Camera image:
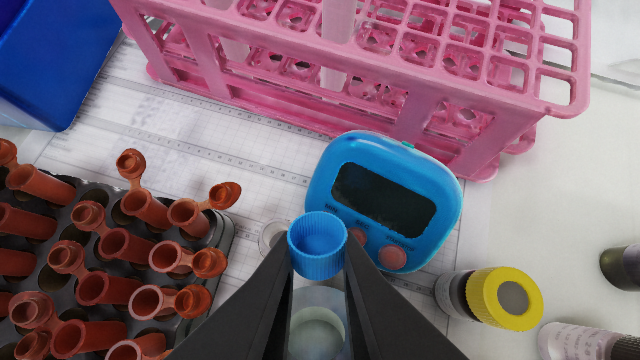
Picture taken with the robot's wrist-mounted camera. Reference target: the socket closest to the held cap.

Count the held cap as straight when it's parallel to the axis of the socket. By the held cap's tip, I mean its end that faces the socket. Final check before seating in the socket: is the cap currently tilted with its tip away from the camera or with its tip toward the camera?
It is tilted with its tip 12° away from the camera.

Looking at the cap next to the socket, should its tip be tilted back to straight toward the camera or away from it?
Its tip should be tilted back toward the camera.

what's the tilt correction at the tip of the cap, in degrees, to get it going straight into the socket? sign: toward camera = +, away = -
+12°

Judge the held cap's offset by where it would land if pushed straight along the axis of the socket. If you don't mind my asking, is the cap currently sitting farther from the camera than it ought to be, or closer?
farther

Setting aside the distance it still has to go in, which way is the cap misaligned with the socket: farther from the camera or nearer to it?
Farther

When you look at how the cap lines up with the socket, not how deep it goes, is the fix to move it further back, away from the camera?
No

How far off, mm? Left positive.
-1.8 mm

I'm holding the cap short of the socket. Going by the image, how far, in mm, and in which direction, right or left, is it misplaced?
1.8 mm, right

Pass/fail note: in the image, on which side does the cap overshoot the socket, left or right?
Right
